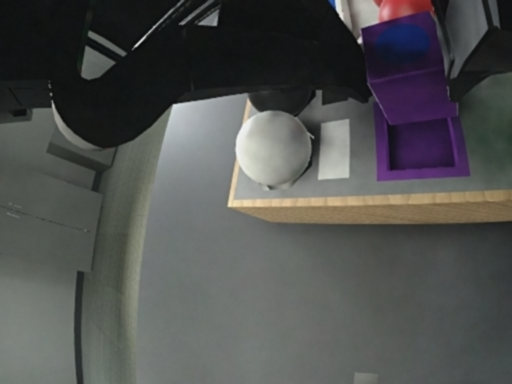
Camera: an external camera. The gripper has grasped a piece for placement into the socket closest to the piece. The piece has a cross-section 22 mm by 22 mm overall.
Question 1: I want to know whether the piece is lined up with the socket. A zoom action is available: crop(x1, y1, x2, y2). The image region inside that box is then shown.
crop(322, 10, 512, 200)
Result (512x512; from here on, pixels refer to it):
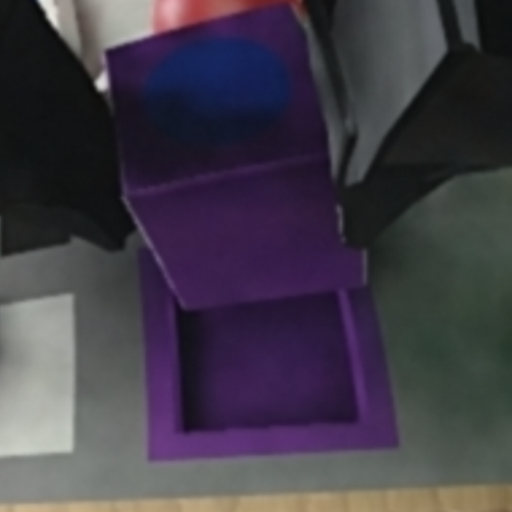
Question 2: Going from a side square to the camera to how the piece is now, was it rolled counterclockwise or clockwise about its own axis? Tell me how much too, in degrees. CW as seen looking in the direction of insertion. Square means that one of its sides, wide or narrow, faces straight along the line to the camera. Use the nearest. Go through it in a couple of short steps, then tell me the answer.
Across its lower end, its midline runs from (175,236) to (346,207)
Square to the camera, that would run from (176,241) to (345,202)
So it's rolled about 4° clockwise
=> Clockwise, 4°
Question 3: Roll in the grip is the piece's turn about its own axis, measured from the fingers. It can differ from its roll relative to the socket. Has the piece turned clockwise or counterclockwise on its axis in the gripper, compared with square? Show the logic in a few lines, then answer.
Across its lower end, its midline runs from (175,236) to (346,207)
Square in the fingers, that would run from (175,223) to (349,220)
So it's rolled about 10° counterclockwise
=> Counterclockwise
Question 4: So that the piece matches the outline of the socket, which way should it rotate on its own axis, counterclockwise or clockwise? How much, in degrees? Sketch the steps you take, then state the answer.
Across its lower end, its midline runs from (175,236) to (346,207)
Matched to the socket, that would run from (175,236) to (346,207)
So it's rolled about 0°
=> 0°
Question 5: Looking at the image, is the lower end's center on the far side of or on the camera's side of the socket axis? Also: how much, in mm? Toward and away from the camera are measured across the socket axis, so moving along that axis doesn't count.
Far side, 8.7 mm
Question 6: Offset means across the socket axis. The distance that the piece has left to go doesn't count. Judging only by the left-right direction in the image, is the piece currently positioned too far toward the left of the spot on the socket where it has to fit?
No
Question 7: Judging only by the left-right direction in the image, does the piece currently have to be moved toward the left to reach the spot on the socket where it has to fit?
Yes
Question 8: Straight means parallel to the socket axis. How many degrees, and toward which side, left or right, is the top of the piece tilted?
5 degrees, left
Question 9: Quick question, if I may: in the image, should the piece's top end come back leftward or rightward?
It should come back 5° rightward.
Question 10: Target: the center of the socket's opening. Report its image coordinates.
(261,334)
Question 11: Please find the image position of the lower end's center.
(260,220)
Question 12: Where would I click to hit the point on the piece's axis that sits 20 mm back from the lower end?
(220,102)
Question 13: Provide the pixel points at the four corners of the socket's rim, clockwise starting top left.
(162,263), (337,245), (368,423), (170,432)
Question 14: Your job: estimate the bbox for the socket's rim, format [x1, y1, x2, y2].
[162, 245, 368, 432]
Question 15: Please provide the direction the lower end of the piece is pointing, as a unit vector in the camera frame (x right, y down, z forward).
[0.67, 0.26, 0.70]
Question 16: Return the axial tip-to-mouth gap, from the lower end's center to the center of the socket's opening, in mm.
11.7 mm
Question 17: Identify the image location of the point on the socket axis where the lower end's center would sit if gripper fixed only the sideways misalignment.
(255,283)
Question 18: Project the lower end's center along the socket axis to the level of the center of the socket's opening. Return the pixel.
(267,275)
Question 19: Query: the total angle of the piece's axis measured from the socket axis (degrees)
5°
